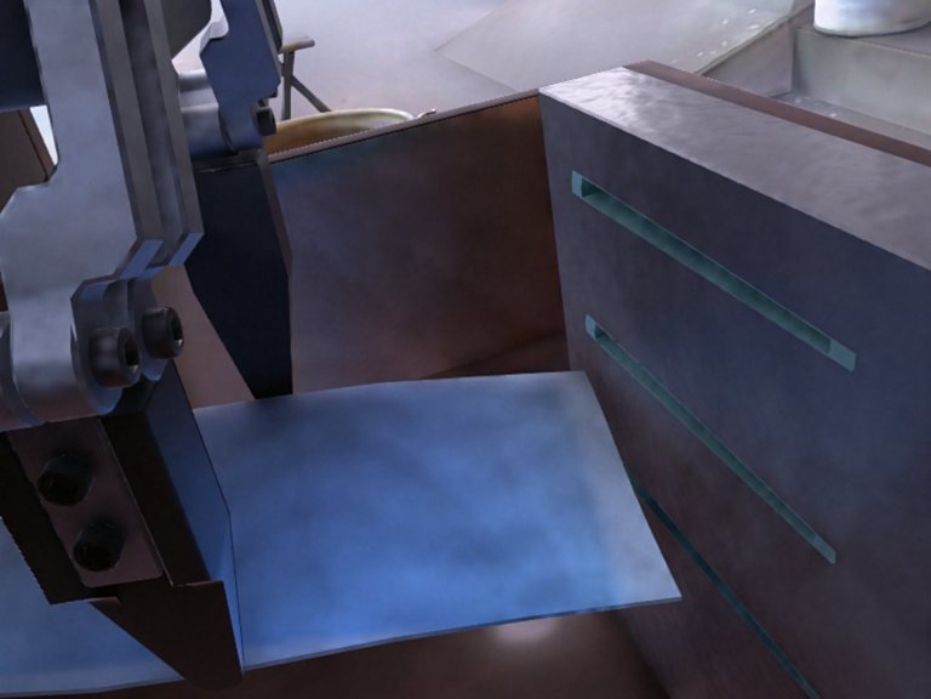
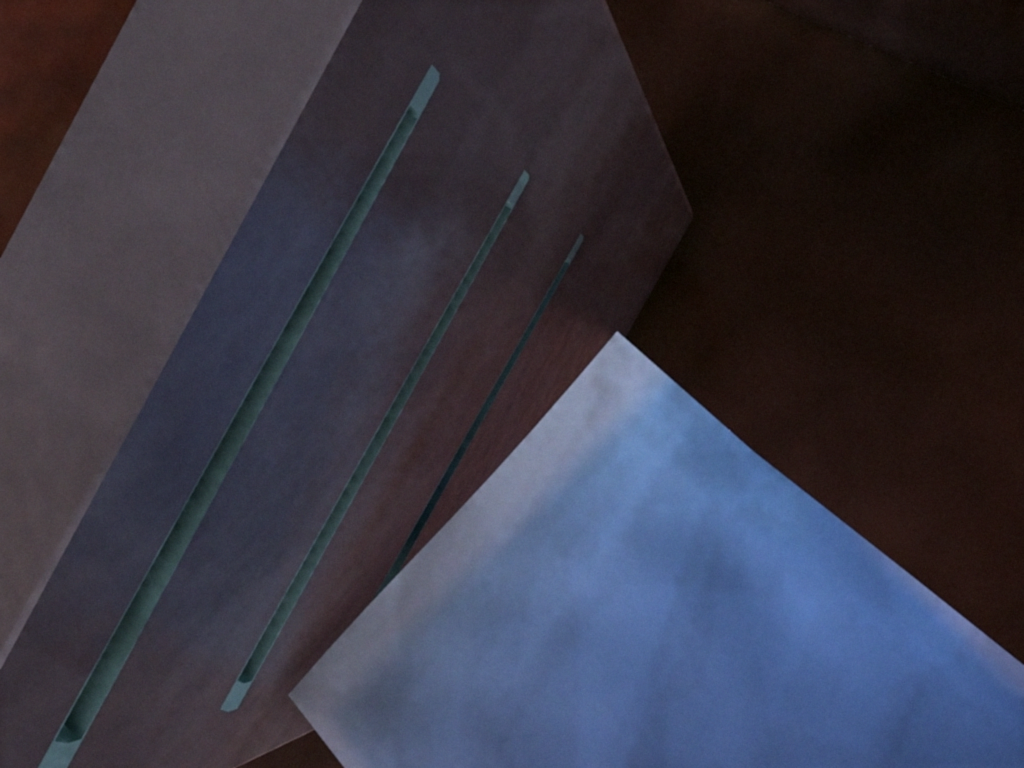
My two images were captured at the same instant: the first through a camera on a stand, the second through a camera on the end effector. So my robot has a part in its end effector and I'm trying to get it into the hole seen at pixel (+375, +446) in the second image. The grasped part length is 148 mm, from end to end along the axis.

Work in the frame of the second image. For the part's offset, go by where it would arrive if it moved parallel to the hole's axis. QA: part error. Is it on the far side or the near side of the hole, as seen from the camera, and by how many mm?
Far side, 12.4 mm

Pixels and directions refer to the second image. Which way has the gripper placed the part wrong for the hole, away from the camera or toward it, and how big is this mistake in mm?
Away from the camera, 12.4 mm.

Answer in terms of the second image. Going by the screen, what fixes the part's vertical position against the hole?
Bring it higher

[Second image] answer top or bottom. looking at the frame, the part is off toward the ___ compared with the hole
bottom

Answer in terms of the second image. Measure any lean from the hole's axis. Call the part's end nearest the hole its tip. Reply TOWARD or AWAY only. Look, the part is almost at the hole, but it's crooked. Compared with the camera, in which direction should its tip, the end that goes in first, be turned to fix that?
TOWARD

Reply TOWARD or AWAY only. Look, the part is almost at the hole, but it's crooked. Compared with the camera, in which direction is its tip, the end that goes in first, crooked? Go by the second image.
AWAY

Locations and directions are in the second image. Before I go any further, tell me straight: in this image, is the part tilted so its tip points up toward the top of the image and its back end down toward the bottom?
Yes

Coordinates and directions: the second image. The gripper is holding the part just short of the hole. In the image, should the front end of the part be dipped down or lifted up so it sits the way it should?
down

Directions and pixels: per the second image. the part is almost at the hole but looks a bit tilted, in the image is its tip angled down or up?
its tip is angled up.
